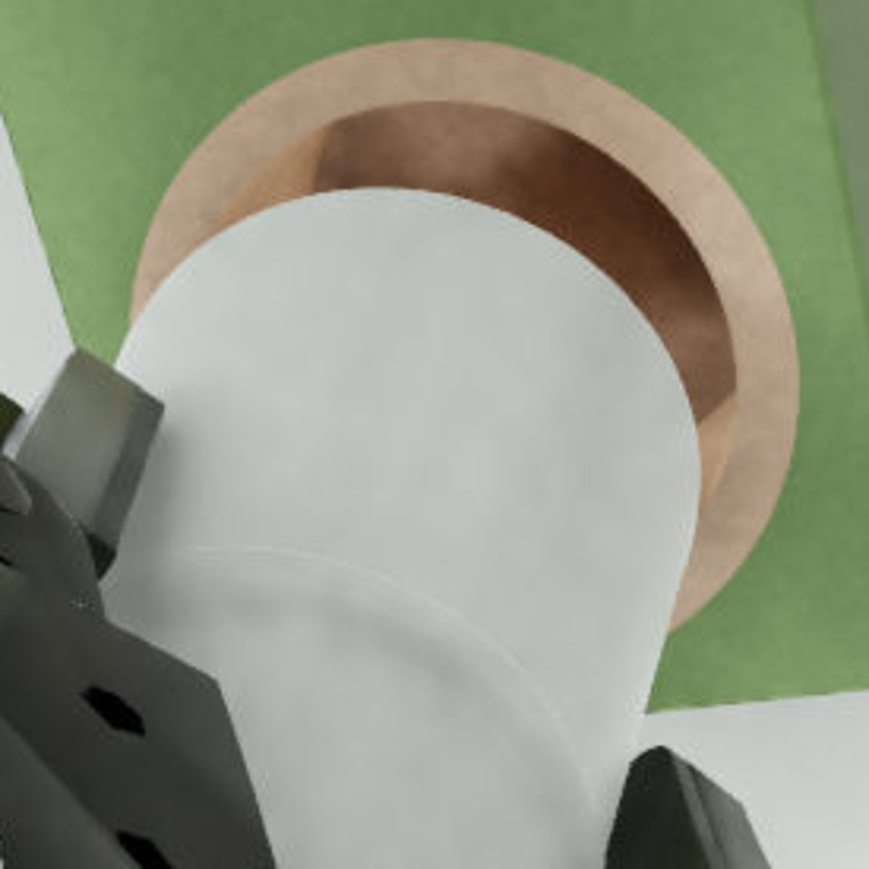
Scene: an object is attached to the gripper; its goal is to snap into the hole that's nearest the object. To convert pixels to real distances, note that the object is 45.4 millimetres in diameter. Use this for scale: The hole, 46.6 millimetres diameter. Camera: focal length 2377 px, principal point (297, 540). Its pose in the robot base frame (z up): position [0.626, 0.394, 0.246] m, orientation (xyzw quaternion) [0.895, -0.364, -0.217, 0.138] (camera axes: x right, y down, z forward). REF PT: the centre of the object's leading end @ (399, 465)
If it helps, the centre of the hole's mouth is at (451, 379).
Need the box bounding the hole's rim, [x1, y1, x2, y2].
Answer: [184, 100, 736, 632]
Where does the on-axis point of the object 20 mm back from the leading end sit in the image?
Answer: (352, 600)
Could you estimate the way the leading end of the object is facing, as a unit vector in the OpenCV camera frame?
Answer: [0.20, -0.49, 0.85]
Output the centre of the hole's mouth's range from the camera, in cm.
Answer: 19.7 cm
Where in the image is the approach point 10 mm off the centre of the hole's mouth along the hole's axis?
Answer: (422, 423)
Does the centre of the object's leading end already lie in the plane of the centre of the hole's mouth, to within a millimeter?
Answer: No
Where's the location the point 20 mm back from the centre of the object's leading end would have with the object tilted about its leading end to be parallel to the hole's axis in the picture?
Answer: (326, 575)
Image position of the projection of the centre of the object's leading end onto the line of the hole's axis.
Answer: (398, 459)
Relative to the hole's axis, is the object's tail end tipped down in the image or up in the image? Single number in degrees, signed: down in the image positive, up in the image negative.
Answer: 5
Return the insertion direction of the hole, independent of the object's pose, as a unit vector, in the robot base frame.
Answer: [0.00, 0.00, -1.00]
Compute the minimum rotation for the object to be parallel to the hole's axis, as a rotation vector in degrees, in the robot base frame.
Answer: [-7, 0, 0]
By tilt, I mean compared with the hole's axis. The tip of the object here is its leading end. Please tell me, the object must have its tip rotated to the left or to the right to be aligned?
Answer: To the right.
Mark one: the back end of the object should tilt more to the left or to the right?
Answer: left
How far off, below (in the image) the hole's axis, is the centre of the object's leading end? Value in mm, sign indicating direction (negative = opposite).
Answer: 0
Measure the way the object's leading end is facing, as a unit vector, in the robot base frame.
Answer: [0.01, 0.13, -0.99]
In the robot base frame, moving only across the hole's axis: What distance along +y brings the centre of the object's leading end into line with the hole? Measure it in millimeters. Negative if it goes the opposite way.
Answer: 0
